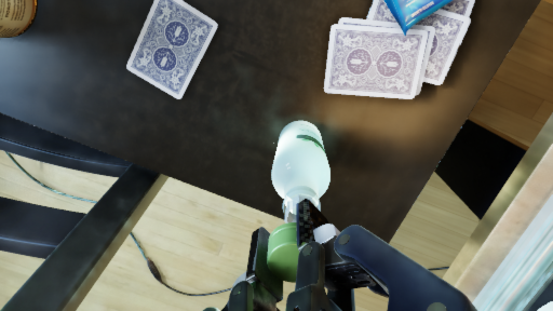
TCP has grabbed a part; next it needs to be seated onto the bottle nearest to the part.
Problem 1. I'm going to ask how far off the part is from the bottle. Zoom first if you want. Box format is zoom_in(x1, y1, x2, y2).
zoom_in(230, 160, 360, 290)
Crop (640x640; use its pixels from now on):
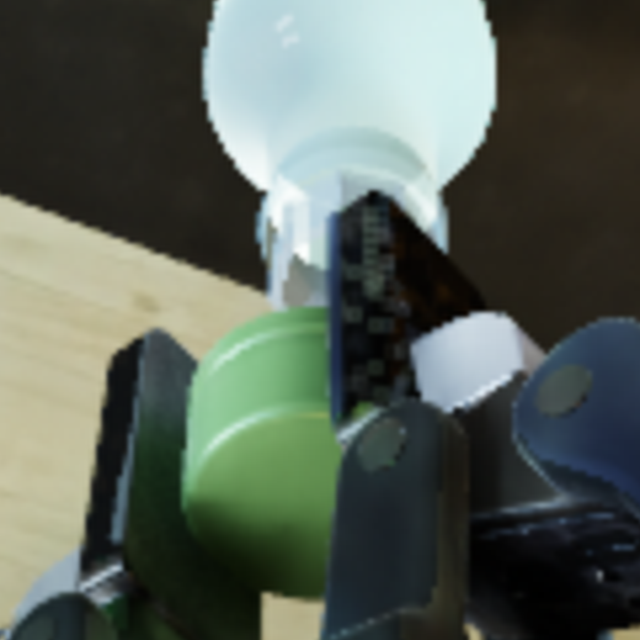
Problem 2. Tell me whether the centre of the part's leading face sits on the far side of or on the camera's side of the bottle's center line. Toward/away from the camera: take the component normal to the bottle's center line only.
camera's side
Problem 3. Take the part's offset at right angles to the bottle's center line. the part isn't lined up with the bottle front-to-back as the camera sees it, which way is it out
forward, toward the camera
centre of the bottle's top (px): (354, 289)
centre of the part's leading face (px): (315, 405)
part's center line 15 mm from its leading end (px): (315, 503)
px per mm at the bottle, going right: 7.8
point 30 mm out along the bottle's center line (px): (357, 428)
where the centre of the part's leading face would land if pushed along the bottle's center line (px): (317, 252)
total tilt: 6°
